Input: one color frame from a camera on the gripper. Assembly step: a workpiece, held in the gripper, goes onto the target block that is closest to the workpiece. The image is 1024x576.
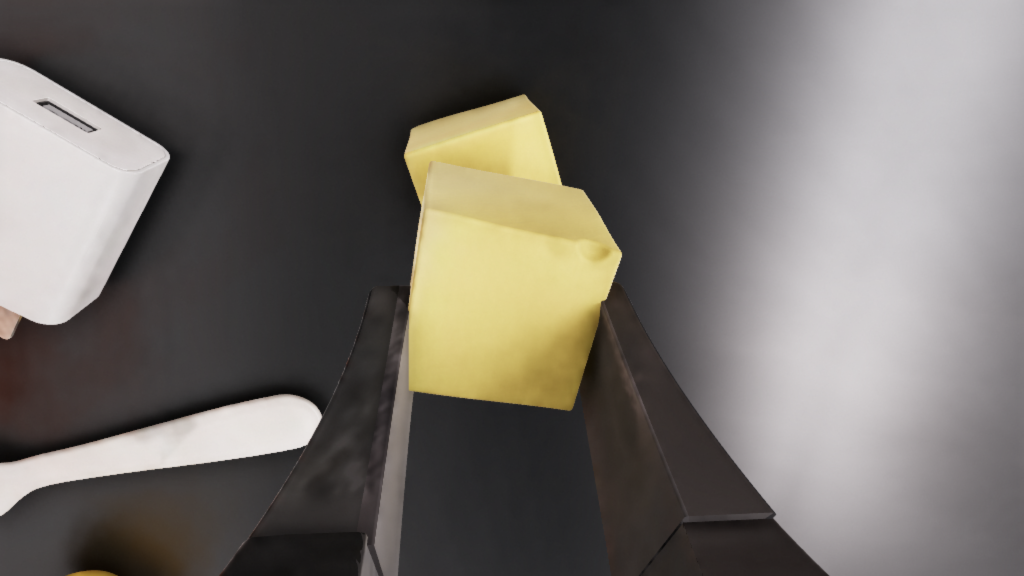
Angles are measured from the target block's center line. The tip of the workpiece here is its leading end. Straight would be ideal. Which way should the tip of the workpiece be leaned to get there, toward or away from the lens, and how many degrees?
Away from the lens, 3°

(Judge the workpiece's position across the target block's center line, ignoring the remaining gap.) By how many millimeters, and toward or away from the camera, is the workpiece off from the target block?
6.4 mm away from the camera.

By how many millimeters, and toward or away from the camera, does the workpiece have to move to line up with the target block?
6.4 mm toward the camera.

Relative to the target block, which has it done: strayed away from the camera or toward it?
away

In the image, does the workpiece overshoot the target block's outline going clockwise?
Yes.

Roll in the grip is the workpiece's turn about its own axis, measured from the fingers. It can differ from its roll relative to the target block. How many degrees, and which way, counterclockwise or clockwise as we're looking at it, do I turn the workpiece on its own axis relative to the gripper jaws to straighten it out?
10 degrees counterclockwise

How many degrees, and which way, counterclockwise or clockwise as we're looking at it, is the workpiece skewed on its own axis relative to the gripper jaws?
10 degrees clockwise

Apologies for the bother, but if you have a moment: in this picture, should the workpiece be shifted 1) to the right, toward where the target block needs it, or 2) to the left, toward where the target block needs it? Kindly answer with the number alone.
1

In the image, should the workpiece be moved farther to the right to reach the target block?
Yes
